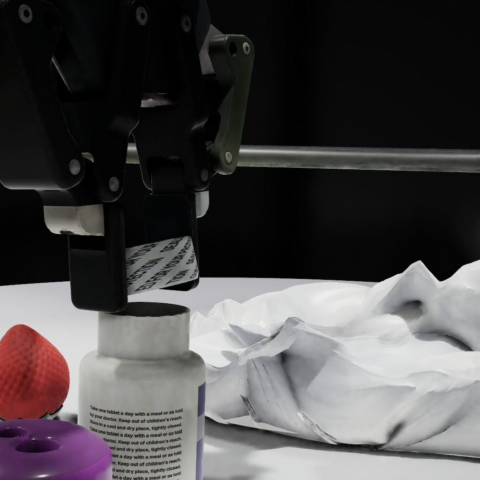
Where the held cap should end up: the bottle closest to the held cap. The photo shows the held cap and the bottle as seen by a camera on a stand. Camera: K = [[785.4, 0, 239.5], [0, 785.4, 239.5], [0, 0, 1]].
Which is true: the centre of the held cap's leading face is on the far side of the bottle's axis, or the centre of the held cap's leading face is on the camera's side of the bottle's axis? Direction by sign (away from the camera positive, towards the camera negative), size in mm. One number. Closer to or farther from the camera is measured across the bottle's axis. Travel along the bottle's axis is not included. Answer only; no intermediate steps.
5

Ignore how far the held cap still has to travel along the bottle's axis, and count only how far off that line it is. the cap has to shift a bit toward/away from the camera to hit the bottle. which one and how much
toward, 5 mm

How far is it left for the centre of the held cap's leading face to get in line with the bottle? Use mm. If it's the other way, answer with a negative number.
1

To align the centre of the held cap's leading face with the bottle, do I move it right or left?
Left

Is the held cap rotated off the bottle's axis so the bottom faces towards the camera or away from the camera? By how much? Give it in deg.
Towards, 6°

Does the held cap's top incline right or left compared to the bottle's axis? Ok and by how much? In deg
Left, 14°
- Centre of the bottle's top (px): (144, 309)
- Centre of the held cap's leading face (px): (147, 289)
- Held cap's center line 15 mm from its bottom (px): (139, 249)
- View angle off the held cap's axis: 88°
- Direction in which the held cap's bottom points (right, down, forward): [0.21, 0.98, 0.00]
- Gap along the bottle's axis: 7 mm
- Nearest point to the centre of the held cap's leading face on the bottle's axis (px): (145, 291)
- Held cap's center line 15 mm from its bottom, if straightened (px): (148, 249)
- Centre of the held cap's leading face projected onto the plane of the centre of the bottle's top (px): (147, 306)
